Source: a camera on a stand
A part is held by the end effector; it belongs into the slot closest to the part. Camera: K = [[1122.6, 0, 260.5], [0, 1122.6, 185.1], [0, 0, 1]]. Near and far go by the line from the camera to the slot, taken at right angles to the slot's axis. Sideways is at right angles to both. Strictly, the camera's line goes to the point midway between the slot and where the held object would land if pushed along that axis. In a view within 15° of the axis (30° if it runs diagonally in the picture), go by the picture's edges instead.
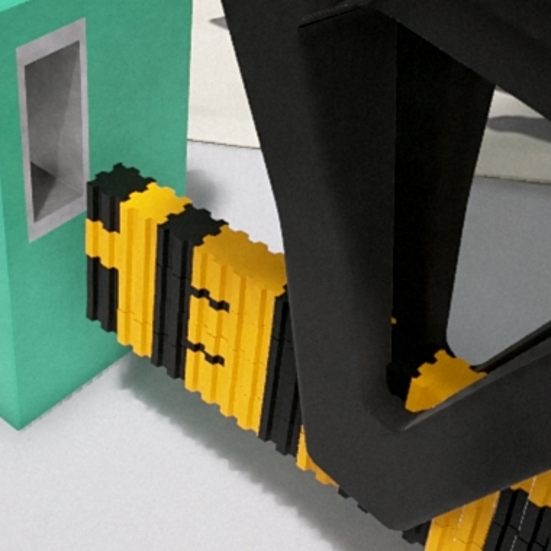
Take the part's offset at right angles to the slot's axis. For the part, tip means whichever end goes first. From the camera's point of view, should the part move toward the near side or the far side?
Toward the near side.
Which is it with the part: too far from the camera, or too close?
Too far from the camera, 8.9 mm.
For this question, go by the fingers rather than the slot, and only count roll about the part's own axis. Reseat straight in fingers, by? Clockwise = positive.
+5°
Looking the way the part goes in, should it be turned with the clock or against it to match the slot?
Against it
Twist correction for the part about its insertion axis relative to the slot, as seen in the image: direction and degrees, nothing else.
counterclockwise 2°
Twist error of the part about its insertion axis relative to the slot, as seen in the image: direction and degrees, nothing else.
clockwise 2°
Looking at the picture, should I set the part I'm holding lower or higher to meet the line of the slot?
higher
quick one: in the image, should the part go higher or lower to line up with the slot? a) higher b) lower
a
